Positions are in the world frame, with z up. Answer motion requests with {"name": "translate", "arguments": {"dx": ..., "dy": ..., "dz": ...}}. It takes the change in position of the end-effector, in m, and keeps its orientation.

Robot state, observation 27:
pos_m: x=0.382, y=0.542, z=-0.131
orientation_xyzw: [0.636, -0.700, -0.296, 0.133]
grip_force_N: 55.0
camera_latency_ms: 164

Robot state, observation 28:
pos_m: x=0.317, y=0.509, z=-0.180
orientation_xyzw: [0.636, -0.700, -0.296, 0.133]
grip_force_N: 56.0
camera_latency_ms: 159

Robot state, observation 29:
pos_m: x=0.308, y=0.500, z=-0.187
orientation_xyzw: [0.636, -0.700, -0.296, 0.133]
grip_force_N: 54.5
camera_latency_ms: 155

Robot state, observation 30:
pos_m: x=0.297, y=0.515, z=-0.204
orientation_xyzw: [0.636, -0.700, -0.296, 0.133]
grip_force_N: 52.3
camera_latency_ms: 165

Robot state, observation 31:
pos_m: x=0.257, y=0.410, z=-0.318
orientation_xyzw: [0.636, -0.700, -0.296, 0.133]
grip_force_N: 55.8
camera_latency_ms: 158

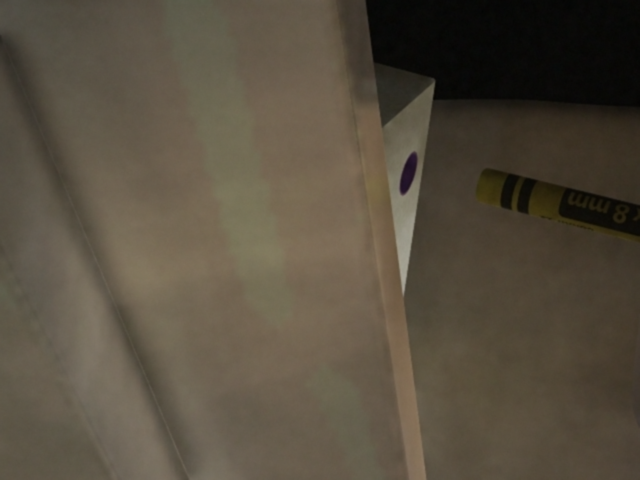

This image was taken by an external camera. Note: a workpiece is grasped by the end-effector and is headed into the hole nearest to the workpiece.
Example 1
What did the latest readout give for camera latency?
158 ms
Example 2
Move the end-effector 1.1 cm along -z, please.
{"name": "translate", "arguments": {"dx": 0.000, "dy": 0.000, "dz": -0.011}}
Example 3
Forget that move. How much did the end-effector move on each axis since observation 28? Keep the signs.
x=-0.060, y=-0.099, z=-0.138
